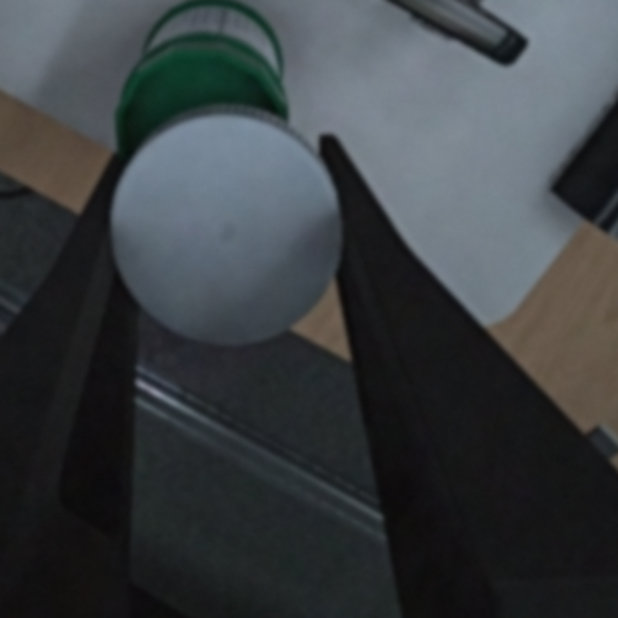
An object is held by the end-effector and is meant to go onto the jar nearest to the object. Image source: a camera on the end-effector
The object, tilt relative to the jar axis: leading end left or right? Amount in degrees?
right, 2°
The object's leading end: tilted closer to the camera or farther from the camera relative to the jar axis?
farther
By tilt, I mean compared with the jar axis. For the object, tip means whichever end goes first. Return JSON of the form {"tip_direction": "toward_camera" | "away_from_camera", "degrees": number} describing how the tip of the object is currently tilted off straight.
{"tip_direction": "away_from_camera", "degrees": 10}
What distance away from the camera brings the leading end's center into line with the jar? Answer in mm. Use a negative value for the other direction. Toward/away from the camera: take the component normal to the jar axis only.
-11.6
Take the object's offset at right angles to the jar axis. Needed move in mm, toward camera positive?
11.6 mm
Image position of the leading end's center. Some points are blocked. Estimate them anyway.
(226, 212)
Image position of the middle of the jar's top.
(200, 133)
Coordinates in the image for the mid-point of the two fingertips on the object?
(225, 158)
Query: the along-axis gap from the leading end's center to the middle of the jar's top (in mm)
8.5 mm
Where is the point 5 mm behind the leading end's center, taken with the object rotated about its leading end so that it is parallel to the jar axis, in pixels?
(226, 226)
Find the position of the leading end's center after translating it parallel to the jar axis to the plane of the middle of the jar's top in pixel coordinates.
(227, 191)
